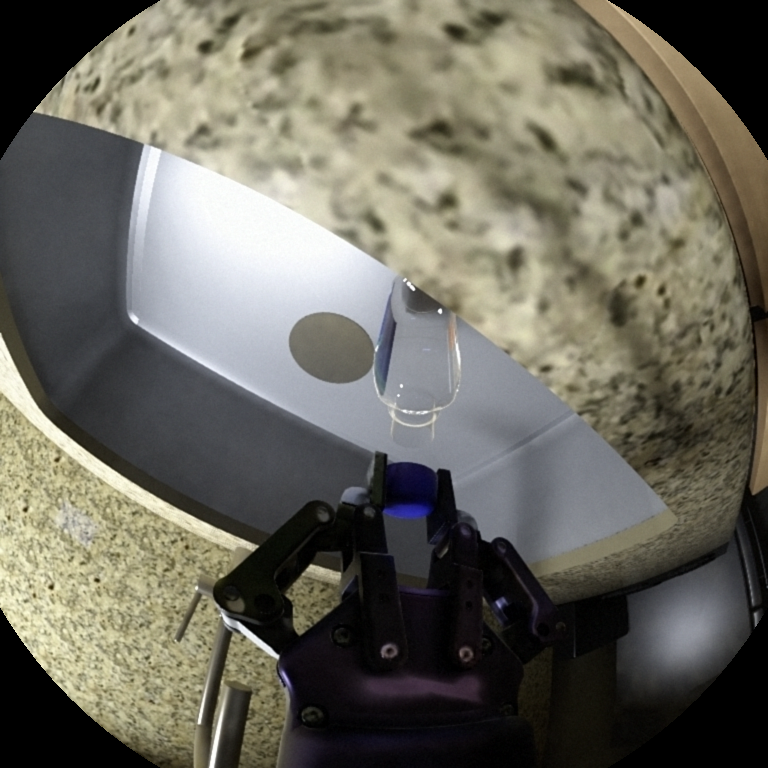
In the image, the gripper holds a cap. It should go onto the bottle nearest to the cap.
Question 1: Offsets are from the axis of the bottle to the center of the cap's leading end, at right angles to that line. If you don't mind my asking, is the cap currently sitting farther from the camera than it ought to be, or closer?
closer
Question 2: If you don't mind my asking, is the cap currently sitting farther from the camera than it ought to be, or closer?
closer
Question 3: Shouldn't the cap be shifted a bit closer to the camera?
No
